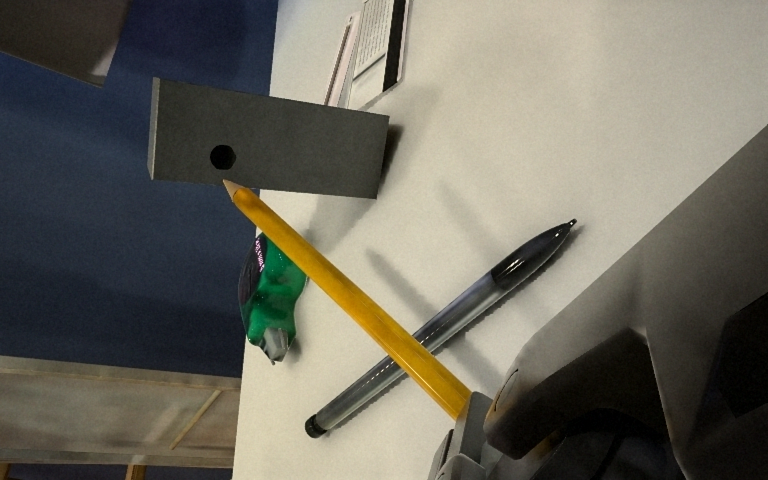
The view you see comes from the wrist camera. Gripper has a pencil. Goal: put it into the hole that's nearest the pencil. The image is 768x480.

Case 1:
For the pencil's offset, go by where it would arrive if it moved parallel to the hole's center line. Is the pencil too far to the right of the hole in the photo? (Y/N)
N
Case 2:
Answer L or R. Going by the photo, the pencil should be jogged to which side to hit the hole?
R
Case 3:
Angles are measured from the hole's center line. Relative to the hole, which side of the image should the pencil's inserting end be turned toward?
Right
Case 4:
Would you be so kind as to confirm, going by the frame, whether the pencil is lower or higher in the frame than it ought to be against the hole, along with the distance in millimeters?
Lower, 4.1 mm
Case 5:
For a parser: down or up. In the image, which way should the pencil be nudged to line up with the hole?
up
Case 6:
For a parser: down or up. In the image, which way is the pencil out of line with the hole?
down
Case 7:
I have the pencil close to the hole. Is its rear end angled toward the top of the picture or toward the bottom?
Bottom
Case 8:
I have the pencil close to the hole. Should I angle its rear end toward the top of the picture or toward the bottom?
Top
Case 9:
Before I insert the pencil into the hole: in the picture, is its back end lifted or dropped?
Dropped
